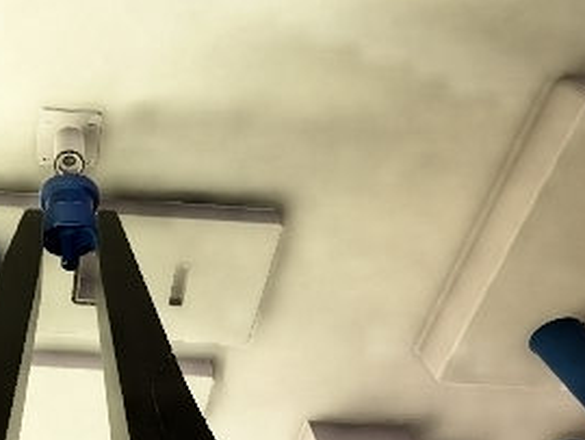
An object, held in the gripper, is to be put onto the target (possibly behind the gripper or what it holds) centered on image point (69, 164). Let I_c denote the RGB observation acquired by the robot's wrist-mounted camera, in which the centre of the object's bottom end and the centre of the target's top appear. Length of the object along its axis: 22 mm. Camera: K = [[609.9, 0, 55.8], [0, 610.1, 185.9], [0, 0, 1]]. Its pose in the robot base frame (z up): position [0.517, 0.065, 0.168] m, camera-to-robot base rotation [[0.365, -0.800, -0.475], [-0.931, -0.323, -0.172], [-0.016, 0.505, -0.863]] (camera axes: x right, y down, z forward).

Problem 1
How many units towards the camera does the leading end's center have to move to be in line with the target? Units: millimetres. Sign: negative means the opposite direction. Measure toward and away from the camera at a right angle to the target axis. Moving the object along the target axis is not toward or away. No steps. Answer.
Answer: -2.2
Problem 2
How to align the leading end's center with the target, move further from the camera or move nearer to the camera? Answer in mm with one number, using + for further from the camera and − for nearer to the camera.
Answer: 2.2
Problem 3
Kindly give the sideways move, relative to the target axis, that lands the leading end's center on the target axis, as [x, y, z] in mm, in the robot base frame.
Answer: [-2.1, -0.8, 0.0]
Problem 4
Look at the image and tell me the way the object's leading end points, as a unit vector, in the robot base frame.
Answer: [0.25, 0.10, -0.96]
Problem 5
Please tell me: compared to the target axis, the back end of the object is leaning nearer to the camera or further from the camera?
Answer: further
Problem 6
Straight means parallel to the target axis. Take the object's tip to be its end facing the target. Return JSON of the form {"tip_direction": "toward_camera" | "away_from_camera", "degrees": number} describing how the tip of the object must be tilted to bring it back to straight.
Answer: {"tip_direction": "away_from_camera", "degrees": 16}
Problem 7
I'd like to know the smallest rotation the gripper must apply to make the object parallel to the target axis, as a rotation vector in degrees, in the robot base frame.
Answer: [-6, 15, 0]
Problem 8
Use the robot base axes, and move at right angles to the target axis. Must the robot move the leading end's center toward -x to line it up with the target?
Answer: yes
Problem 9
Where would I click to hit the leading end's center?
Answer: (69, 193)
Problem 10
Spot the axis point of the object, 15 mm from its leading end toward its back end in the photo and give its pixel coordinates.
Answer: (69, 242)
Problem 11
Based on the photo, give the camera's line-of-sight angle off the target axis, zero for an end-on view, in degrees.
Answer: 28
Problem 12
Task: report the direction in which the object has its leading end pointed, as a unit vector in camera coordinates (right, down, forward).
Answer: [0.01, -0.72, 0.69]
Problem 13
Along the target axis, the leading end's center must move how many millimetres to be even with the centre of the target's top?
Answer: 18.4 mm
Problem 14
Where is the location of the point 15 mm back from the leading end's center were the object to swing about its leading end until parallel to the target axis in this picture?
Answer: (69, 228)
